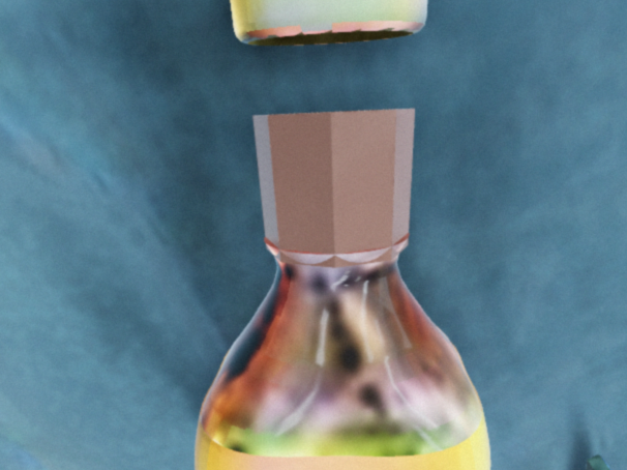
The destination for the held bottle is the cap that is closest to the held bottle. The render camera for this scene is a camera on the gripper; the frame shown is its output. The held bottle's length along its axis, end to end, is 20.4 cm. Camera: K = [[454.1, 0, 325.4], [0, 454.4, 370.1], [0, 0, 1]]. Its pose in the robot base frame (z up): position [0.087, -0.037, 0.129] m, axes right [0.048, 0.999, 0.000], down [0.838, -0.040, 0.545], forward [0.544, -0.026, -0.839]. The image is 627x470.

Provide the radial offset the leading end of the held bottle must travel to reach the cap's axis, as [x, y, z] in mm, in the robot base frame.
[0.0, 0.0, -9.6]

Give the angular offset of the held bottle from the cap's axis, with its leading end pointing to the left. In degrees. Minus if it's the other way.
-1

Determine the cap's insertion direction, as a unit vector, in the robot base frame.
[-1.00, 0.00, 0.00]

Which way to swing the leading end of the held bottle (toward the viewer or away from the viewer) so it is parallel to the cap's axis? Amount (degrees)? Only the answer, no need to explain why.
3 degrees toward

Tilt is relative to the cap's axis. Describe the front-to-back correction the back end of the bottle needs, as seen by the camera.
Leaning away from the camera

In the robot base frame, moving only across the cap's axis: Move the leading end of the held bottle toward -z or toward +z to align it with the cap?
-z

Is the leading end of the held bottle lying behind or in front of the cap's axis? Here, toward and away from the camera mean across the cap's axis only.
In front

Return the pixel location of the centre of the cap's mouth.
[330, 38]

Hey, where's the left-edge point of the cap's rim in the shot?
[248, 43]

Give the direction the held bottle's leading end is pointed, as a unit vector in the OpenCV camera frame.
[-0.04, -0.87, -0.50]

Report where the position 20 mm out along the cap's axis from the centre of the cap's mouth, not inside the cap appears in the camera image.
[334, 162]

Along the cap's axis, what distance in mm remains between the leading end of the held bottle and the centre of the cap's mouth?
11 mm

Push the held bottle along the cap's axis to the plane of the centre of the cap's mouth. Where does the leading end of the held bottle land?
[330, 34]

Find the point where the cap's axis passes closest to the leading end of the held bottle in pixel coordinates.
[332, 108]
